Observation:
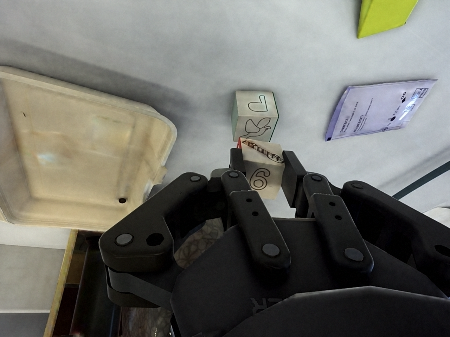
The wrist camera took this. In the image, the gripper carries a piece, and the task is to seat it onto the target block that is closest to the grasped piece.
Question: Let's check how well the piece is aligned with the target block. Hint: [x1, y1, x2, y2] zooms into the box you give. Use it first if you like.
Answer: [210, 70, 350, 210]
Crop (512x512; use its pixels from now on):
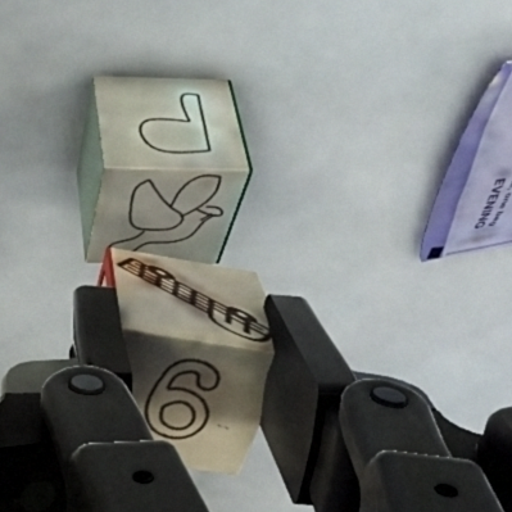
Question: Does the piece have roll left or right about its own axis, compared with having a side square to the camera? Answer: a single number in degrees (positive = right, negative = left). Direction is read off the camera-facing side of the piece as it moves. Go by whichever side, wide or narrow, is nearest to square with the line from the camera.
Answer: 23
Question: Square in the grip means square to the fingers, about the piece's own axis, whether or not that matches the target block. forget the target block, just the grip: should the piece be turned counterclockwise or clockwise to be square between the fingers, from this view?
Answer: counterclockwise
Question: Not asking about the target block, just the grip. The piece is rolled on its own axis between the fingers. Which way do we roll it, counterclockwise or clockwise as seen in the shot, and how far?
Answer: Counterclockwise, 7°
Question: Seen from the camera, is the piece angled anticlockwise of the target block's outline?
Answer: No
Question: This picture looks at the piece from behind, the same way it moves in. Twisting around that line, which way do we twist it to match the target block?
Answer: Counterclockwise.
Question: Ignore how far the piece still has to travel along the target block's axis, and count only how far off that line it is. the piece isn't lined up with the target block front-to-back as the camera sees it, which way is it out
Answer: back, away from the camera
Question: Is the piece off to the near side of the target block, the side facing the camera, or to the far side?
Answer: far
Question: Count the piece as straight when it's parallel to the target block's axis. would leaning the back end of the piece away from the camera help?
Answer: yes
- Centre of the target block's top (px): (165, 219)
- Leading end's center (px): (163, 319)
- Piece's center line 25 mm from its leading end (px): (177, 394)
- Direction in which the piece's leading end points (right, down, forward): [0.00, -0.58, 0.81]
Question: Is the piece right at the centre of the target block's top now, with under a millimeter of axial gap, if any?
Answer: No
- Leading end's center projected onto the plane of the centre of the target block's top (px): (148, 230)
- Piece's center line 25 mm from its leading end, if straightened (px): (182, 424)
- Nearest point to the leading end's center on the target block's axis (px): (181, 309)
